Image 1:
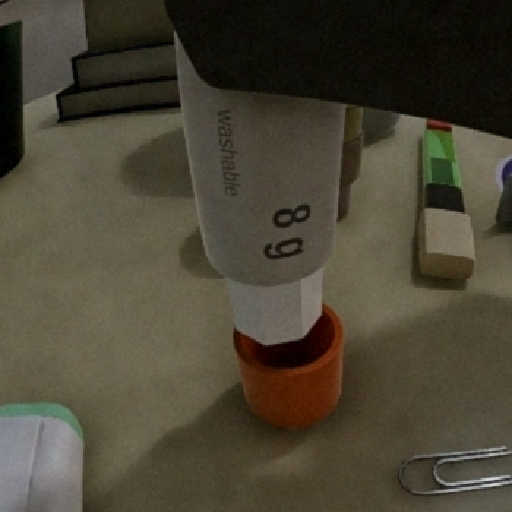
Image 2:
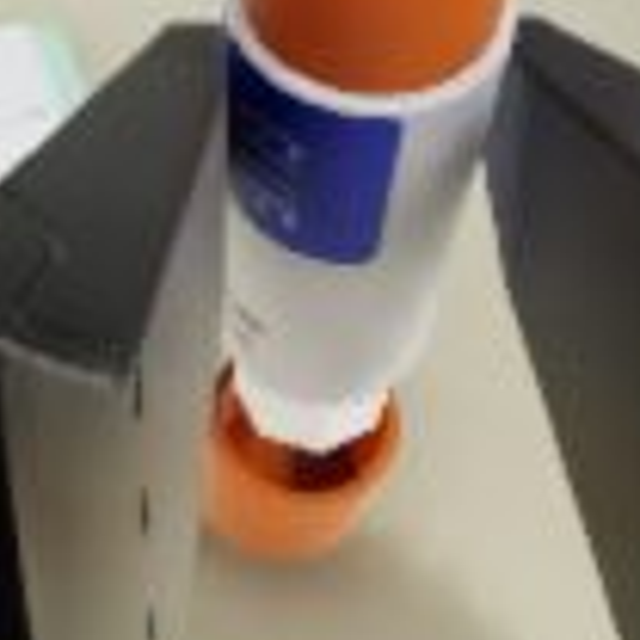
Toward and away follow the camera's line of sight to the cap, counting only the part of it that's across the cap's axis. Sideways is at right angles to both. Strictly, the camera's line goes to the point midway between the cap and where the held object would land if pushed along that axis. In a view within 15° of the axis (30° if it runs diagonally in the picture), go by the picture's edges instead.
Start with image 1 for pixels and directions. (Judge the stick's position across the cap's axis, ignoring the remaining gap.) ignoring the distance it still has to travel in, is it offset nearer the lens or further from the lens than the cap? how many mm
further from the lens, 1 mm
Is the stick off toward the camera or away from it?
away
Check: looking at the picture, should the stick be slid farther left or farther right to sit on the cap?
Farther right
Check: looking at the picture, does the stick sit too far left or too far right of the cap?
Too far left
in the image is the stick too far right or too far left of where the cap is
too far left
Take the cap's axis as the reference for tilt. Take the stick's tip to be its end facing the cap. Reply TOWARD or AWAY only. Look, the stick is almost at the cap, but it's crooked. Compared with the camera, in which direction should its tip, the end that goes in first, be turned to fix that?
TOWARD
